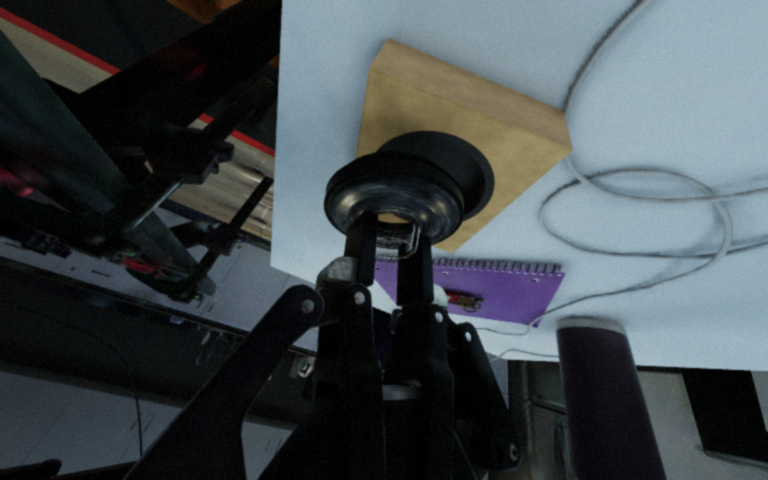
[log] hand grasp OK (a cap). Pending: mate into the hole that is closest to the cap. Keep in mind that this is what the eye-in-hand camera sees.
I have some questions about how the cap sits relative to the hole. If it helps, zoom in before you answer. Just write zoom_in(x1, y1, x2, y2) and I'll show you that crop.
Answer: zoom_in(210, 0, 530, 320)
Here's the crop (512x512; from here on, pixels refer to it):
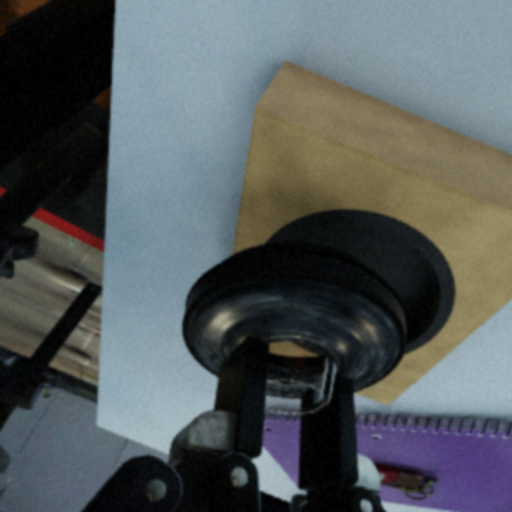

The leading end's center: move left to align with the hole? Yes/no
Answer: no

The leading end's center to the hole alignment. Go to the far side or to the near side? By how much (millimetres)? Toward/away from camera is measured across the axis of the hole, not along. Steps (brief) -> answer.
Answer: Leading end at (294, 316), hole at (346, 301)
Gap along the axis ≈ 32.5 mm
Pushed straight in, it lands at (312, 259)
Its miss has a component of 32.5 px to the near side
Scale that way ≈ 1.77 px/mm
Offset = 32.5 / 1.77 = 18.4 mm
Answer: 18.4 mm to the far side

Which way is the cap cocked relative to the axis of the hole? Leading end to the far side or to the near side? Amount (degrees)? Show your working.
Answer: If it were straight, the cap would be seen about 49° from end-on
It's seen about 52° from end-on
Its rear end leans 52 - 49 = 3° to the far side, so its leading end points to the near side
Answer: 3° to the near side

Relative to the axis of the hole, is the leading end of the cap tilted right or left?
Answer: left

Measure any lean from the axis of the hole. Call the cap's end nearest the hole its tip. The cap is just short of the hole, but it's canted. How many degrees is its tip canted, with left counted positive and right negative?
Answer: +10°

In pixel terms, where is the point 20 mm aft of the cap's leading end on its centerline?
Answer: (290, 363)

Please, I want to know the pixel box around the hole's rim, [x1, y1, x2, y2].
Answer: [263, 223, 440, 355]

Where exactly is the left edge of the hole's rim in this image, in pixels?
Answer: (263, 281)

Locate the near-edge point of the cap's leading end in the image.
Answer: (308, 243)

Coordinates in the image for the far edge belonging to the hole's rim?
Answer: (329, 352)

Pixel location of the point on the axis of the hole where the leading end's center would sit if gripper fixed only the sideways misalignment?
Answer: (333, 357)

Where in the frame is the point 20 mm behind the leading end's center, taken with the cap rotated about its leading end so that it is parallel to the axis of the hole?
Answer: (281, 359)
